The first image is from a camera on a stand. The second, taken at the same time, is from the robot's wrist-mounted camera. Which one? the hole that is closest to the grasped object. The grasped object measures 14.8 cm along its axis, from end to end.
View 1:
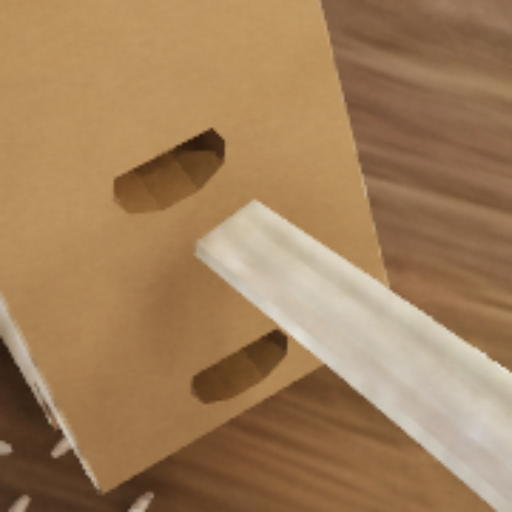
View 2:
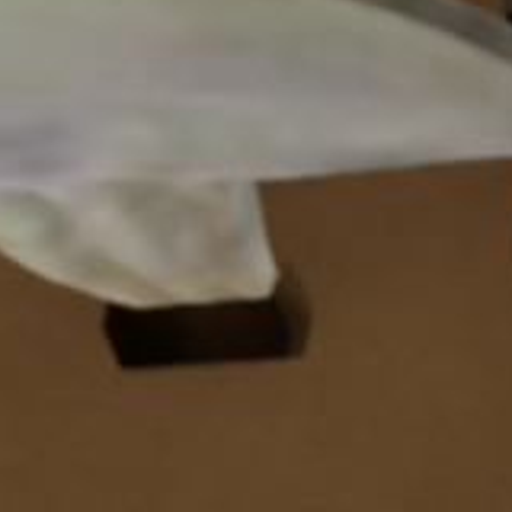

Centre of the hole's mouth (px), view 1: [172, 177]
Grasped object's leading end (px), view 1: [229, 230]
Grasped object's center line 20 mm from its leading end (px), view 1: [334, 309]
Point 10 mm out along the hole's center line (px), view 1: [208, 227]
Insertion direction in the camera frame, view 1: [-0.57, -0.55, 0.61]
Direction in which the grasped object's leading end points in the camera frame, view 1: [-0.70, -0.38, 0.61]
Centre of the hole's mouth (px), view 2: [207, 301]
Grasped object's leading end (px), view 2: [203, 278]
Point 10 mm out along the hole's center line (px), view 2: [223, 277]
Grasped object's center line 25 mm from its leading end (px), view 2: [174, 258]
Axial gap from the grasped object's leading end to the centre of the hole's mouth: 12.3 mm
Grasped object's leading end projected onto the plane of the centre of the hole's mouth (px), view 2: [184, 307]
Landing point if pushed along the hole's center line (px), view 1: [183, 169]
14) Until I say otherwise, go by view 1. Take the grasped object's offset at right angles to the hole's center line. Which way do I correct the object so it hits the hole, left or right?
left
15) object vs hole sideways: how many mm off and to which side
1.7 mm, right
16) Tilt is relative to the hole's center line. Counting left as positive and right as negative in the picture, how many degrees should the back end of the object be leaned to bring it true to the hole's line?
12°
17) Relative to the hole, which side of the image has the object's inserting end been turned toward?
Left
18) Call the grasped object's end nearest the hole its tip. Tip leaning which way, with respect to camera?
Away from the camera.
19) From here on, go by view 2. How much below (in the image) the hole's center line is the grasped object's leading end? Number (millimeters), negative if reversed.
0.5
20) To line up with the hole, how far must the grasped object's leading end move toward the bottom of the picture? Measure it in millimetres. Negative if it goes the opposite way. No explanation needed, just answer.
-0.5
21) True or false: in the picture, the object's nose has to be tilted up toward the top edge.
False
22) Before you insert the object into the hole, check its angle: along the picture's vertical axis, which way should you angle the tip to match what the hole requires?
Down
